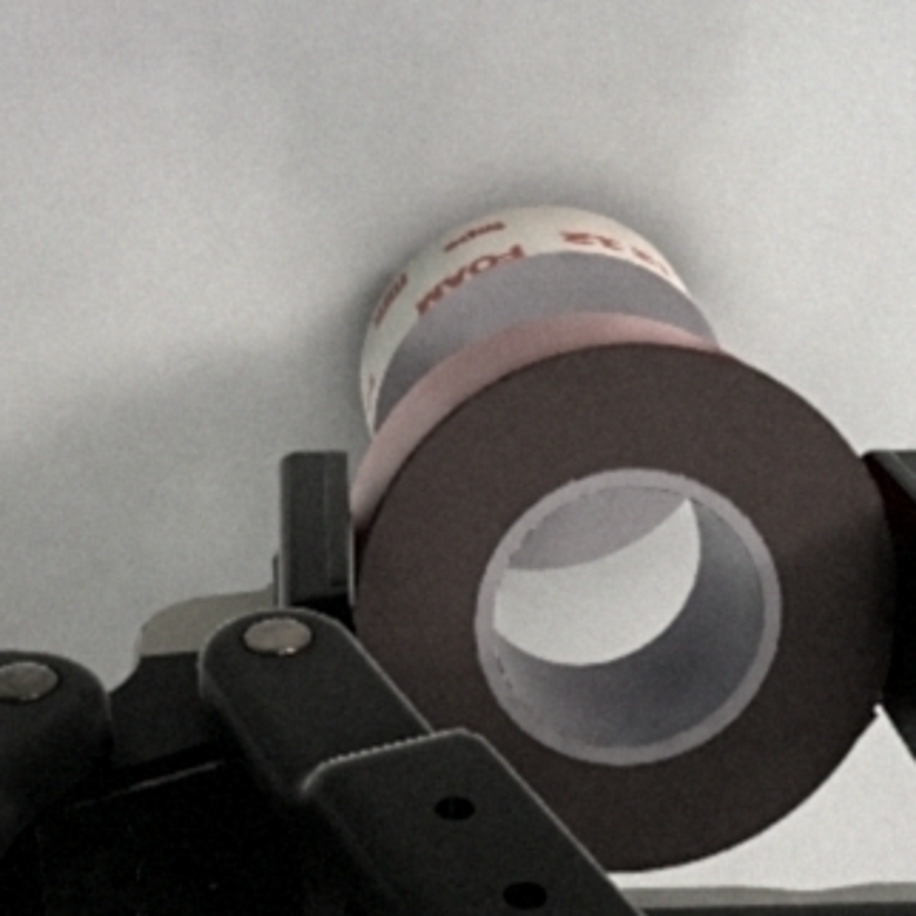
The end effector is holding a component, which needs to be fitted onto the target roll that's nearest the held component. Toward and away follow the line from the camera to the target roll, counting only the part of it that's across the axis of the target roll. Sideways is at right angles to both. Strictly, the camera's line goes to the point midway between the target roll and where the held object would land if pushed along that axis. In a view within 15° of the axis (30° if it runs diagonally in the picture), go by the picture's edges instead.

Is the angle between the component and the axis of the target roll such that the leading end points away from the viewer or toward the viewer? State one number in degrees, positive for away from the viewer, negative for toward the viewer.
18
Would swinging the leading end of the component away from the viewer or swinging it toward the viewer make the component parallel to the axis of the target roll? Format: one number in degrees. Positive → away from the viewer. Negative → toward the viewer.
-18
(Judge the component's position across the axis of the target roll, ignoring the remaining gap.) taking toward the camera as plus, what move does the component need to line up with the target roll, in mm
-3 mm
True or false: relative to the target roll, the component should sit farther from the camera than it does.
True
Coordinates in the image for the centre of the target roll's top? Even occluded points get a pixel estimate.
[551, 419]
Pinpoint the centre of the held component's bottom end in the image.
[585, 553]
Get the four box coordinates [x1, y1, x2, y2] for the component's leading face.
[343, 313, 820, 778]
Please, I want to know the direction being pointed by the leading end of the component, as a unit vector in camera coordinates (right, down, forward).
[-0.03, -0.21, 0.98]
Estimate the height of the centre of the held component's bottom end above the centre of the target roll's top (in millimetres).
35
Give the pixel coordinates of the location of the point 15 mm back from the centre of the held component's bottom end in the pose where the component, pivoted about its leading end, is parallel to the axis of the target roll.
[617, 631]
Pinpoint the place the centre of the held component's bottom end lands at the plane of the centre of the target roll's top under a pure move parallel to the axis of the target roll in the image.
[526, 409]
